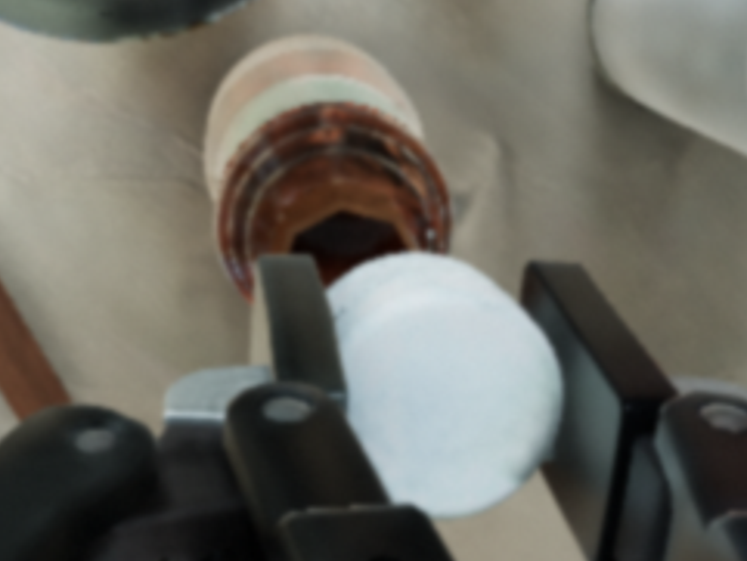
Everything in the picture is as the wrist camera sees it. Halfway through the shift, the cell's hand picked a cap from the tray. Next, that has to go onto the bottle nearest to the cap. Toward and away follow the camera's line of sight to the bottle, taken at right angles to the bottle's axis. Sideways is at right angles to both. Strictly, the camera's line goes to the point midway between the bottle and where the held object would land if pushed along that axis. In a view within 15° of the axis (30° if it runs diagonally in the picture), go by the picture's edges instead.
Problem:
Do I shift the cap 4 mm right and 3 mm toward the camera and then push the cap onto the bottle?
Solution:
Not yet. That move goes the wrong way. Swing the cap's back end 5° left and 2° away from the camera, pivoting on its leading end. Shift the cap 4 mm left and 3 mm toward the camera. Then slide it straight on.
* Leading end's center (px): [410, 364]
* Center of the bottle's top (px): [349, 276]
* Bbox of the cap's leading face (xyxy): [296, 251, 524, 474]
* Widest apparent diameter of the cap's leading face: 230 px
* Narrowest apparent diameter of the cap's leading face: 221 px
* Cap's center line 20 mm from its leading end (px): [445, 411]
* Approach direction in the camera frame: [0.08, -0.19, 0.98]
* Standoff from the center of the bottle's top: 36 mm
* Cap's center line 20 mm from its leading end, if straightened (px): [433, 422]
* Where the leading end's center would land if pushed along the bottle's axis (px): [381, 286]
